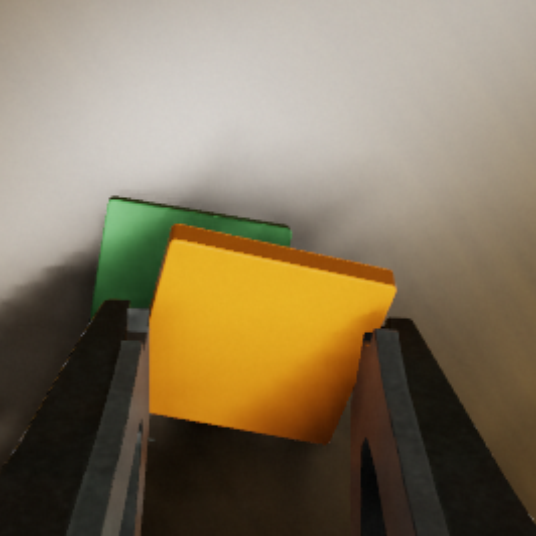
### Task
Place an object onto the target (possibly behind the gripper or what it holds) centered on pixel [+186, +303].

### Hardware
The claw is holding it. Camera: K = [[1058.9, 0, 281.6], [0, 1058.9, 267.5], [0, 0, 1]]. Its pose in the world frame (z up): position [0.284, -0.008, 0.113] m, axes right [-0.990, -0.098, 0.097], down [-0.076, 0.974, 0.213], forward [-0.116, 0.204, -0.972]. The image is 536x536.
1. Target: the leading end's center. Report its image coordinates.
x=255, y=331
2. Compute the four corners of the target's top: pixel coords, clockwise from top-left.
x=107, y=197, x=294, y=229, x=260, y=404, x=79, y=377
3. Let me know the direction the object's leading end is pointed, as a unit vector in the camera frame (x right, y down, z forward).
[-0.03, -0.60, 0.80]
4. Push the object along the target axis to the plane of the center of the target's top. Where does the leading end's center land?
x=243, y=285
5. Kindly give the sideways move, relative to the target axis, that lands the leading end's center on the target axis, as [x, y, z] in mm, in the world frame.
[7.4, 3.1, 0.0]
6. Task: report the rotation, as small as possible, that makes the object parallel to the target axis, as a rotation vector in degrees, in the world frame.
[24, -1, 0]
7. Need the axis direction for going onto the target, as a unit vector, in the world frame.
[0.00, 0.00, -1.00]
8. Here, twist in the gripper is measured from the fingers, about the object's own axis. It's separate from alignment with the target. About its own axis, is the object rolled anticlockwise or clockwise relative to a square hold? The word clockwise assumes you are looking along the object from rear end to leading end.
clockwise
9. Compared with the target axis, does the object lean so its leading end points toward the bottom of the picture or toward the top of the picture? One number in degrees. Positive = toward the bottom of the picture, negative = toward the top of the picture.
-24
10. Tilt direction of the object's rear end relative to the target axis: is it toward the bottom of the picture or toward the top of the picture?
down
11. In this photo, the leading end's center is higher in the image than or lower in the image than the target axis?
higher
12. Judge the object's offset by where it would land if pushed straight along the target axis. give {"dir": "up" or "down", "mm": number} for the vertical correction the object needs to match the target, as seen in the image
{"dir": "down", "mm": 2}
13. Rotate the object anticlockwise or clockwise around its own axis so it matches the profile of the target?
anticlockwise
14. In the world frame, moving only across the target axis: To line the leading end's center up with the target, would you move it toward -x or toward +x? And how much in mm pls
+x, 7 mm
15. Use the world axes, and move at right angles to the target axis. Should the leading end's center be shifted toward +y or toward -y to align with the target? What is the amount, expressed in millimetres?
+y, 3 mm
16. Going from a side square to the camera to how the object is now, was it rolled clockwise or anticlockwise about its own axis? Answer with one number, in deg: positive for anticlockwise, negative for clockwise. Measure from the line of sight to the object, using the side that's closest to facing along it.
-16
